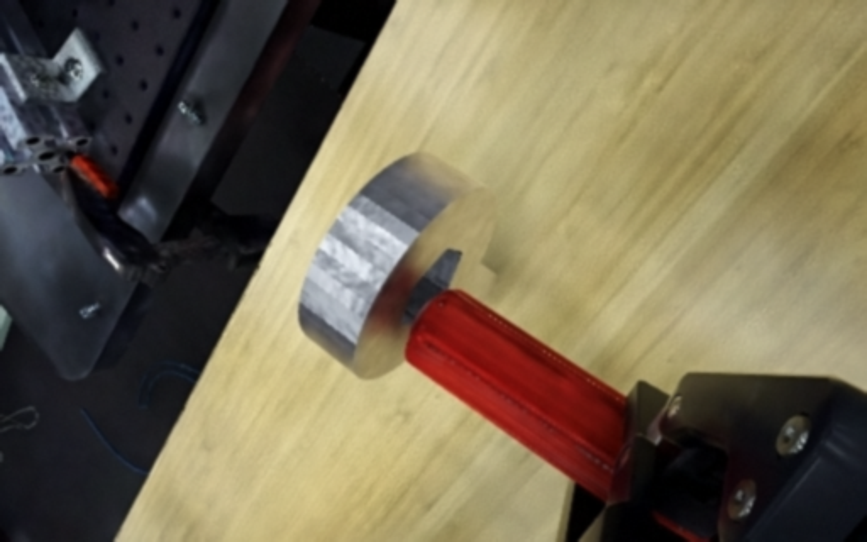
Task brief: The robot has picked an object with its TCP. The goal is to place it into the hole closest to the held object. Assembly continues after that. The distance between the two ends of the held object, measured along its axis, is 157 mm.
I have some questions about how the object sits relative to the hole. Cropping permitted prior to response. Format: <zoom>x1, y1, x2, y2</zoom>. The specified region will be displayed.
<zoom>260, 110, 670, 520</zoom>
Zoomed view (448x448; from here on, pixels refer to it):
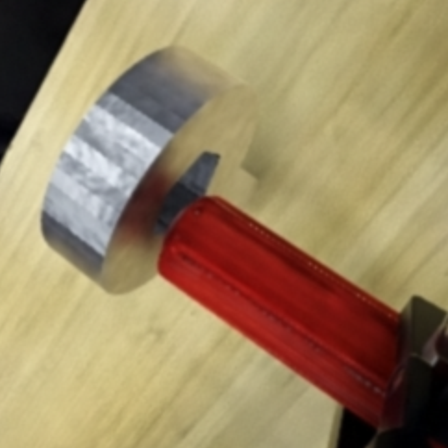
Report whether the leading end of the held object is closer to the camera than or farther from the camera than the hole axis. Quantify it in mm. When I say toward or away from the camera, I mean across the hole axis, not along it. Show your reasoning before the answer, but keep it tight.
Leading end at (174, 224), hole at (187, 194)
Gap along the axis ≈ 1.2 mm
Pushed straight in, it lands at (170, 222)
Its miss has a component of 2.7 px farther from the camera
Scale that way ≈ 1.05 px/mm
Offset = 2.7 / 1.05 = 2.6 mm
Answer: Farther, 2.6 mm
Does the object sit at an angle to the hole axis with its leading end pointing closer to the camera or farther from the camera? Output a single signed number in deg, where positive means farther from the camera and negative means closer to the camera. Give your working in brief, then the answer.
If it were straight, the object would be seen about 73° from end-on
It's seen about 75° from end-on
Its tail end leans 75 - 73 = 2° farther from the camera, so its leading end points closer to the camera
Answer: -2
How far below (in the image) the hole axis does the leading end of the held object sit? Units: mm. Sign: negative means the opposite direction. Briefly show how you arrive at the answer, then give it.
Leading end at (174, 224), hole at (187, 194)
Gap along the axis ≈ 1.2 mm
Pushed straight in, it lands at (170, 222)
Its miss has a component of 32.5 px down in the image
Scale that way ≈ 3.56 px/mm
Offset = 32.5 / 3.56 = 9.1 mm
Answer: +9.1
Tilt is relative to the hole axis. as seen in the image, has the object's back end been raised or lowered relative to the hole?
it's been raised.
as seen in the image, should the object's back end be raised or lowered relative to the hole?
it should be lowered.
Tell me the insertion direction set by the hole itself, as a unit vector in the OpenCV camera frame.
[-0.78, -0.54, 0.31]
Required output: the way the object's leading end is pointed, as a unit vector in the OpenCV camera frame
[-0.81, -0.52, 0.28]
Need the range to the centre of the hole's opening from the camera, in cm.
19.0 cm
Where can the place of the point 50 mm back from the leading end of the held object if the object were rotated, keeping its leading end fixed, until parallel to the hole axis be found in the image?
(324, 332)
